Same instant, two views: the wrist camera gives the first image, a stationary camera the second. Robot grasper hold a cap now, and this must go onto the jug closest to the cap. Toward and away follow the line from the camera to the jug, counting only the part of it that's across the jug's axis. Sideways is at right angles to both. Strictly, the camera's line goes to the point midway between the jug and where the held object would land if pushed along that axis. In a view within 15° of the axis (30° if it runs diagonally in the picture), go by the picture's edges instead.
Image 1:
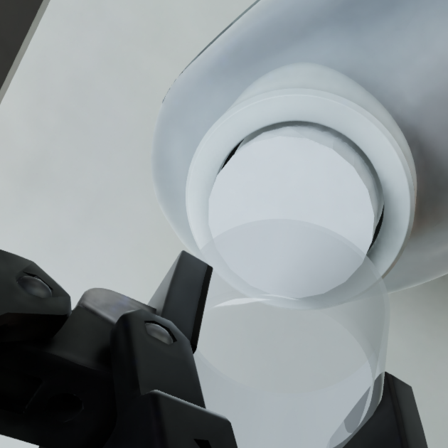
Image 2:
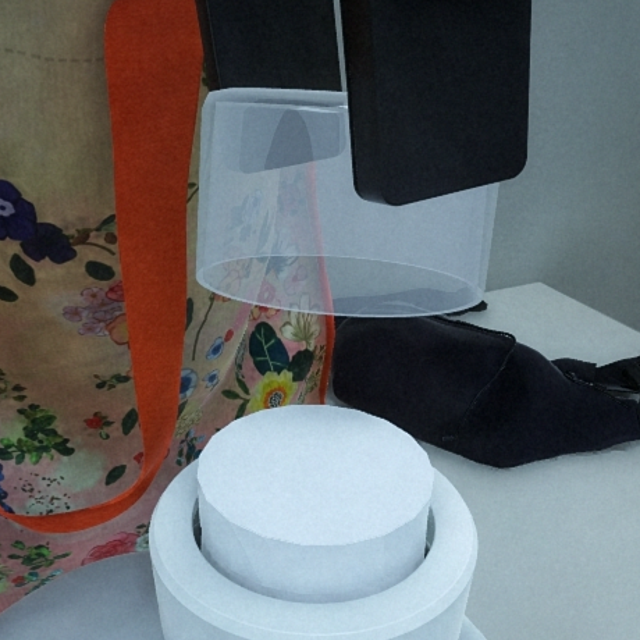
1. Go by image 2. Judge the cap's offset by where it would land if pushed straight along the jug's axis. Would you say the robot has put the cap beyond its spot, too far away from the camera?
Yes
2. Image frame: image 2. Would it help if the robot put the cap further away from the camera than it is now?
No
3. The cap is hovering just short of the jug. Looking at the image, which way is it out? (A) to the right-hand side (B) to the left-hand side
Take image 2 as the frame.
A
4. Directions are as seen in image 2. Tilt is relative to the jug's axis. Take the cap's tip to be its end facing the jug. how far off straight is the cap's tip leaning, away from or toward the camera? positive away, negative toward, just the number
-11°
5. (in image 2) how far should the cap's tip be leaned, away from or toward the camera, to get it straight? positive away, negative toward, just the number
+11°
